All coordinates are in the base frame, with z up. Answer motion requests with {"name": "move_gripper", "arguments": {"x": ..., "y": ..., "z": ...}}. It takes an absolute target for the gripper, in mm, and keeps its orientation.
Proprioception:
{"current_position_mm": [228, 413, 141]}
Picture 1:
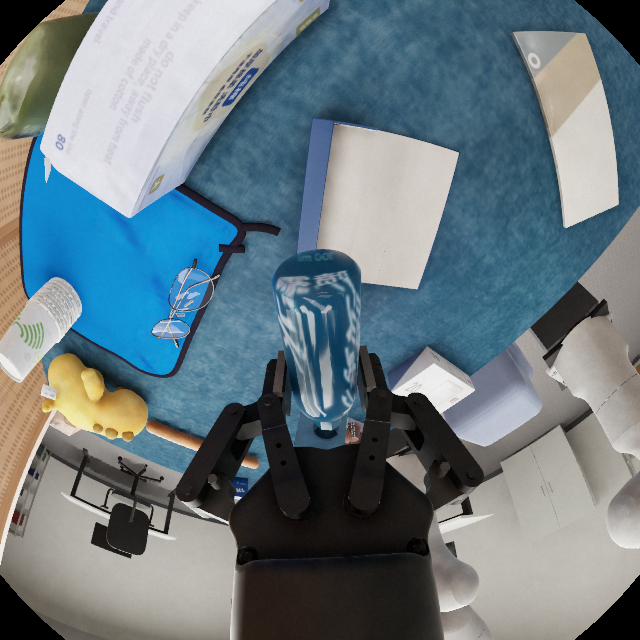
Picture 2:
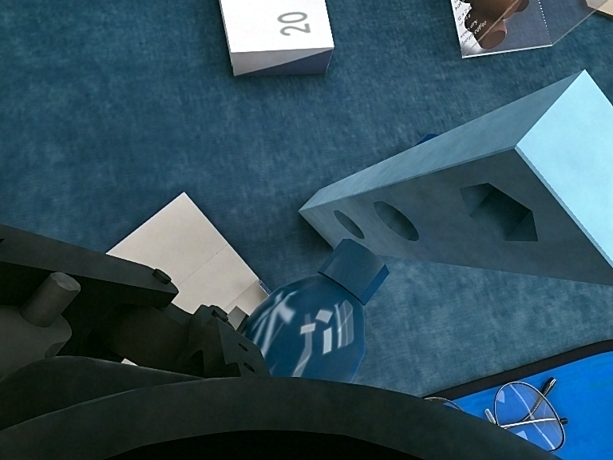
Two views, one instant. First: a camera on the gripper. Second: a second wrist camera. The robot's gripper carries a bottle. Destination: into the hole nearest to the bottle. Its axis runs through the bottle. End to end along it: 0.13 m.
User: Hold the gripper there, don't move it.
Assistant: {"name": "move_gripper", "arguments": {"x": 228, "y": 413, "z": 141}}
